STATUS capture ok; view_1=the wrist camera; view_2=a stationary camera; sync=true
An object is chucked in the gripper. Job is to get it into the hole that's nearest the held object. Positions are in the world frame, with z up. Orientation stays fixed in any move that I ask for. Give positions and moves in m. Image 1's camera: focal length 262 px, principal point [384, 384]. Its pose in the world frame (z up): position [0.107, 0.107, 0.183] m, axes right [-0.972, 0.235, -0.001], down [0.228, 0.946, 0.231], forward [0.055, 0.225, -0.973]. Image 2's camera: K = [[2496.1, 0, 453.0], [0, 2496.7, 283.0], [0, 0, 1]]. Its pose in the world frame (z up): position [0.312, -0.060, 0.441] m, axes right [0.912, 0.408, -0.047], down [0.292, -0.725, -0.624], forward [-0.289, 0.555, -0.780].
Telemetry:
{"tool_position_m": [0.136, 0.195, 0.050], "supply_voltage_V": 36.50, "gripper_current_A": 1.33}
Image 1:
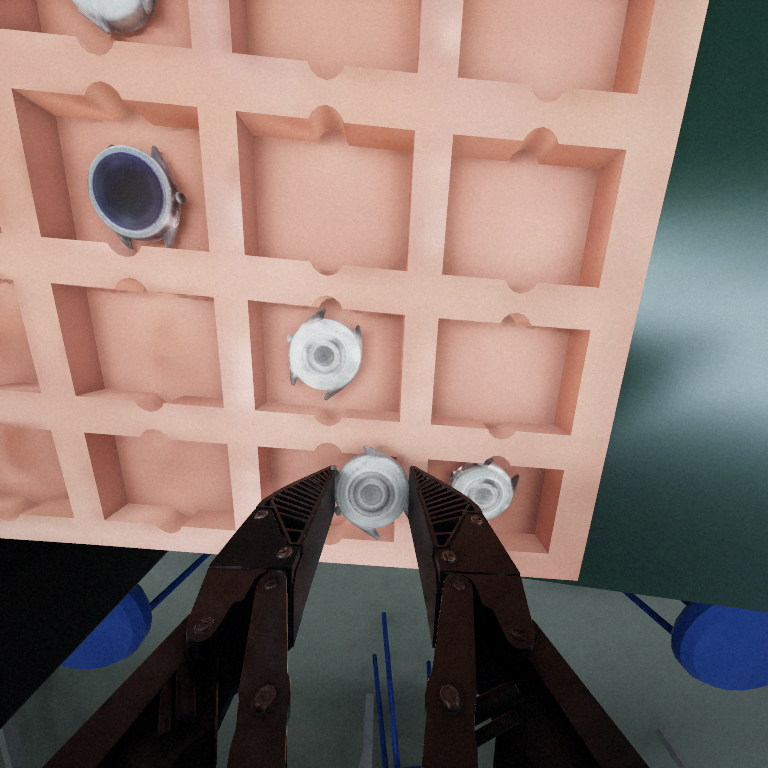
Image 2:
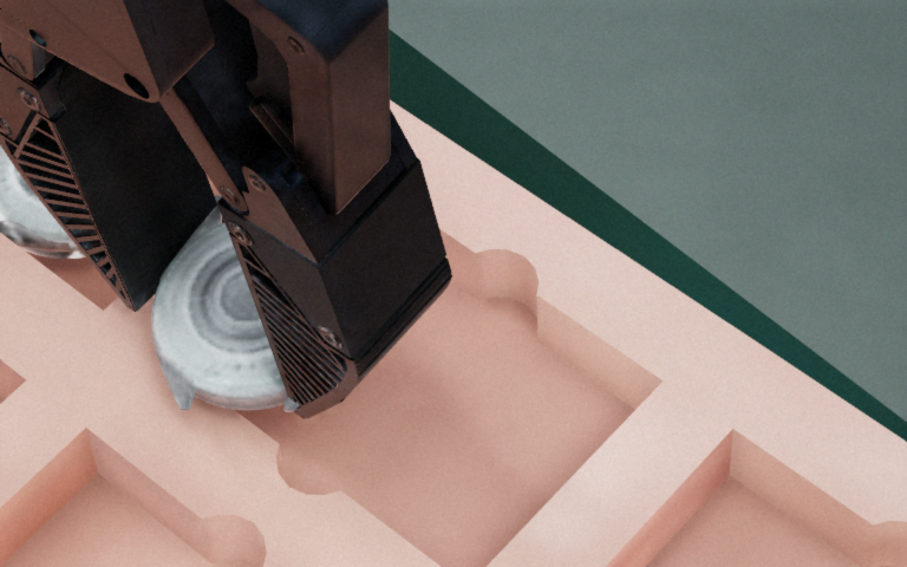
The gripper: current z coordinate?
0.050

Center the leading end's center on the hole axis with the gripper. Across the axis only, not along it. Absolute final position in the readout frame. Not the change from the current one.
[0.165, 0.201, 0.050]

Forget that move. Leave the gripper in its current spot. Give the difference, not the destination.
[0.000, 0.000, 0.000]
